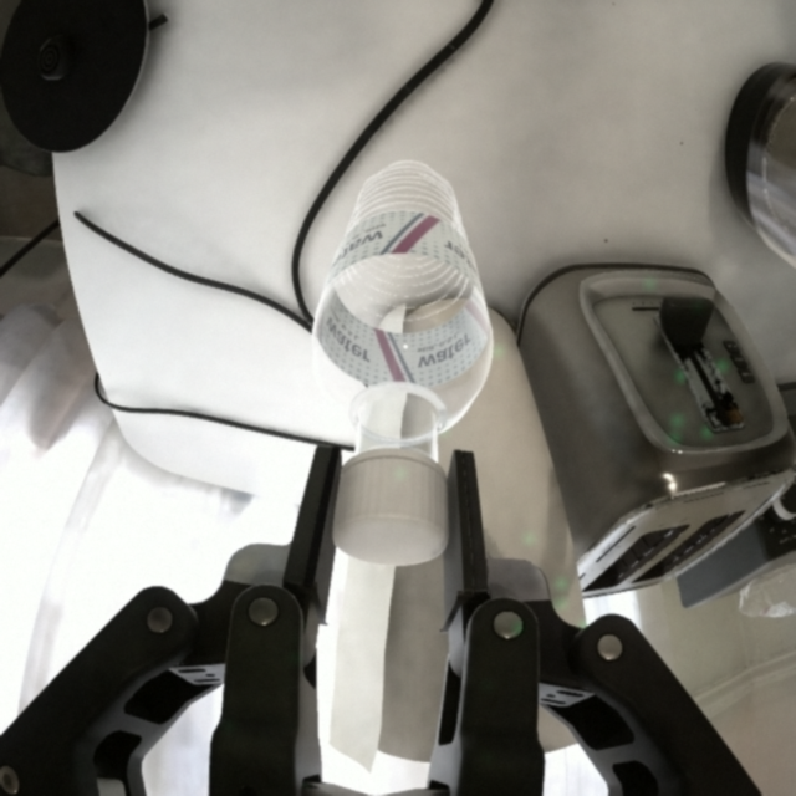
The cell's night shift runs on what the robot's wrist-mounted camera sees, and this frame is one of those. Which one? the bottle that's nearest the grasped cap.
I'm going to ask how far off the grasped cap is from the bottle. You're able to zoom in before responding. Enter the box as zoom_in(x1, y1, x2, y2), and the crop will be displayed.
zoom_in(320, 390, 500, 570)
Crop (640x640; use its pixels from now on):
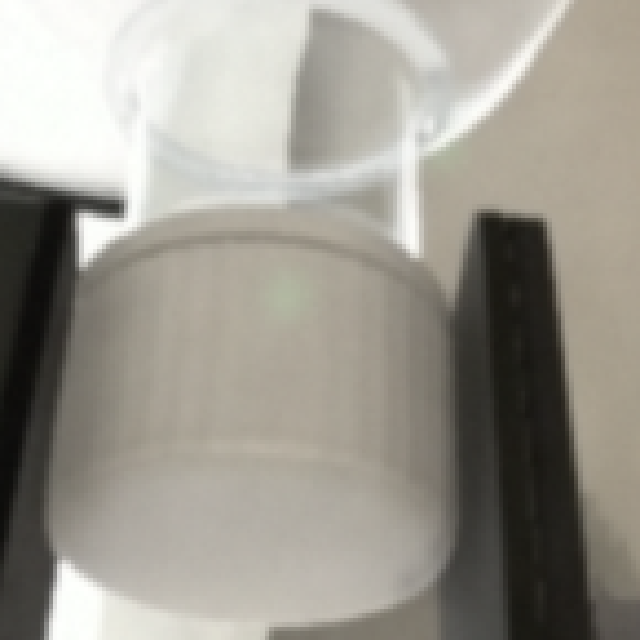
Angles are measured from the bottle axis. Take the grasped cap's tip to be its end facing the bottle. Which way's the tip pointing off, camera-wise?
Away from the camera.
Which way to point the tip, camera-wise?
Toward the camera.
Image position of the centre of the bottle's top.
(267,276)
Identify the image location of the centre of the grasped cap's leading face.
(259,327)
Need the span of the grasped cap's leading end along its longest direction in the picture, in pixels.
380 px
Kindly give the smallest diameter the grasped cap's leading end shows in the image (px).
219 px
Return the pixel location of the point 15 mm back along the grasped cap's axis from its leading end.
(250,512)
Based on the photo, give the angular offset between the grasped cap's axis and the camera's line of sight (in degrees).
55.2°
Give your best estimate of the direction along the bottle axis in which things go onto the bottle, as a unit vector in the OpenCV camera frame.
[0.03, -0.75, 0.66]
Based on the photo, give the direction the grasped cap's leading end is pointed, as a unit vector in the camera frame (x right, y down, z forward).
[0.03, -0.68, 0.73]
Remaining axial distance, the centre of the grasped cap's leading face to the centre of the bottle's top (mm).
5 mm
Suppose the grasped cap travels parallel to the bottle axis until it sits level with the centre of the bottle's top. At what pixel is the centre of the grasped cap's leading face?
(262,272)
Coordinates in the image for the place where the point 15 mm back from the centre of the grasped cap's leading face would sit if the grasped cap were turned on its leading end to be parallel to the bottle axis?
(250,521)
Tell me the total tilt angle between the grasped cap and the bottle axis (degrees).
5.7°
